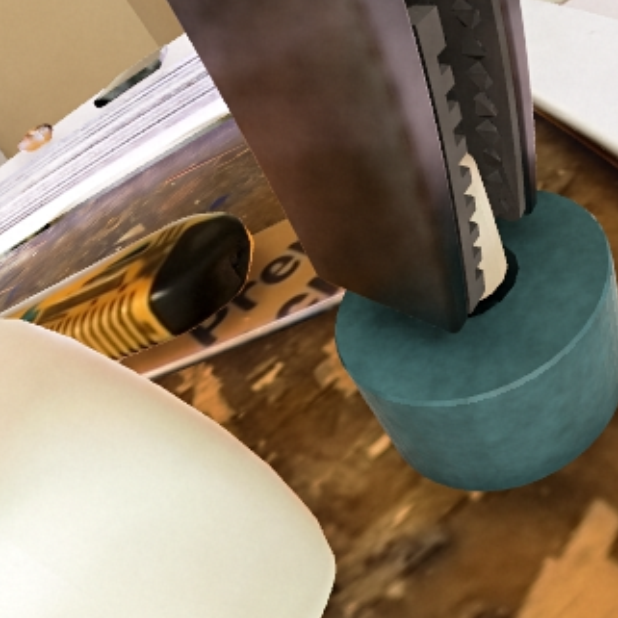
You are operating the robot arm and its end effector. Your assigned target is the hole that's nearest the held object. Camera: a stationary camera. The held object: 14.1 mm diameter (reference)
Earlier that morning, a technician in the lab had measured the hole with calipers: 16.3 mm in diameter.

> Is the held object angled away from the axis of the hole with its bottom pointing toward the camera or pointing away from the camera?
Away
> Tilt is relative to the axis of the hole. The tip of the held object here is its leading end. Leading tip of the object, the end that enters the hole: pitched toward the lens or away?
Away
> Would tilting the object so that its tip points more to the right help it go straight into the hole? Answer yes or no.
yes
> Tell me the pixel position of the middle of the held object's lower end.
x=459, y=271
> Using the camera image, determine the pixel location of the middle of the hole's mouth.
x=465, y=279
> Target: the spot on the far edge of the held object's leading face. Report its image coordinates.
x=447, y=241
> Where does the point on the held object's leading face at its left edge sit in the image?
x=413, y=288
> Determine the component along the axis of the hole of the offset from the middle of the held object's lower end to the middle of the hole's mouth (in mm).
1.9 mm
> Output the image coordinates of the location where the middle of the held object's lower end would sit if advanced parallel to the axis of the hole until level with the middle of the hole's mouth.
x=463, y=280
